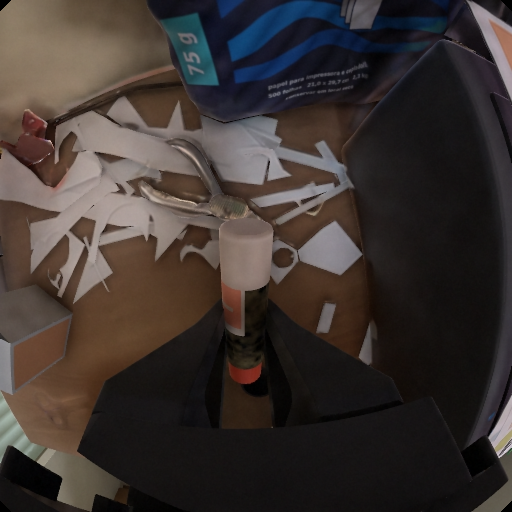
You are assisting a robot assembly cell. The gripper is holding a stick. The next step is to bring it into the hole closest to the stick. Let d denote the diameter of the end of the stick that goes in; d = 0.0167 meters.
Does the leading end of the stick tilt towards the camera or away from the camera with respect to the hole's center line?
towards
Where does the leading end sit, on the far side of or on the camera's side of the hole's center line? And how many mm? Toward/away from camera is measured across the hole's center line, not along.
6.0 mm to the camera's side
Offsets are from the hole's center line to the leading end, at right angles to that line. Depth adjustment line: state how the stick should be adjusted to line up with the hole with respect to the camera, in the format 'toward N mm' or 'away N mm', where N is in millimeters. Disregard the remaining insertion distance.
away 6.0 mm
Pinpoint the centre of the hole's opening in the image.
(258, 381)
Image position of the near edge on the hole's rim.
(258, 395)
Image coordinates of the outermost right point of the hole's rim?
(274, 381)
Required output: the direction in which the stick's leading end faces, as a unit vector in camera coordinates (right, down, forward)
[-0.03, 0.88, 0.48]
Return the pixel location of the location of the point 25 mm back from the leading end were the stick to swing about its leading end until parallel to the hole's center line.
(245, 344)
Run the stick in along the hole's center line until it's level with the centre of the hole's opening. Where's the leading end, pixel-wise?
(245, 389)
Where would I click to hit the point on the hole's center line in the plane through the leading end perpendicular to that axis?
(260, 363)
